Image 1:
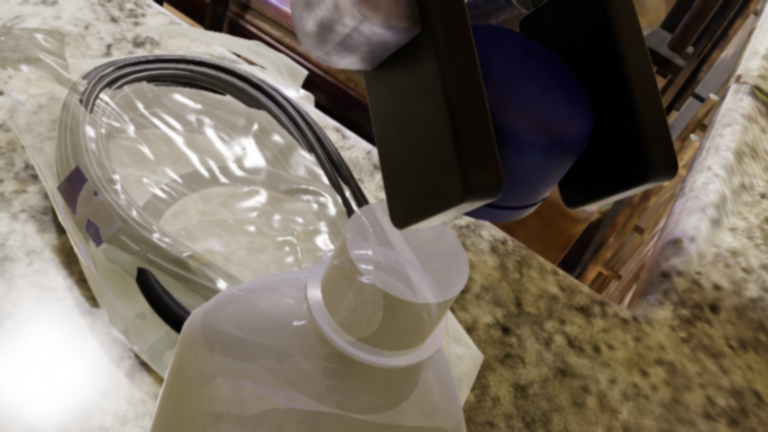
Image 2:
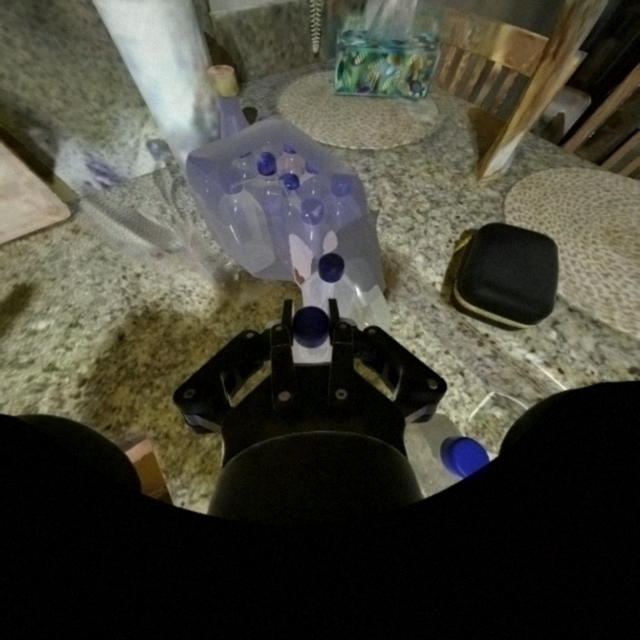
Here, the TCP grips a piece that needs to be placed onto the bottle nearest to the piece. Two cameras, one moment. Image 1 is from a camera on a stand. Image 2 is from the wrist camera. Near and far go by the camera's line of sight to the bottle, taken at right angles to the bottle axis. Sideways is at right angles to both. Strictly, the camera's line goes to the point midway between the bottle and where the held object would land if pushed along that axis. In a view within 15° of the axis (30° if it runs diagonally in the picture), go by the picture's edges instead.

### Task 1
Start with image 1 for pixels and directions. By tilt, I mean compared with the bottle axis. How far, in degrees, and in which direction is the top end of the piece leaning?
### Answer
3.4° to the right

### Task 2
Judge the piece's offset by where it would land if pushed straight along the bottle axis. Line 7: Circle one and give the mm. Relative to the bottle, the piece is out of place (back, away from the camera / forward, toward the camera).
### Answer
Back, away from the camera, 2 mm

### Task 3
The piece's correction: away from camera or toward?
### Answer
Toward the camera.

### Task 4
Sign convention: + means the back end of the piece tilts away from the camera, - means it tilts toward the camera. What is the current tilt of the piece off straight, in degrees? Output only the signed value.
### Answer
-2.7

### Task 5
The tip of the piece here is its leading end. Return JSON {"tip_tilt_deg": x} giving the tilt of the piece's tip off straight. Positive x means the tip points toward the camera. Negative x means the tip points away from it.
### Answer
{"tip_tilt_deg": -2.7}

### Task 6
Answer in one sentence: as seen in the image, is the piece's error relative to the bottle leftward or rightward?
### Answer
Its error is rightward.

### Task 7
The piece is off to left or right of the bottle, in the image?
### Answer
Right
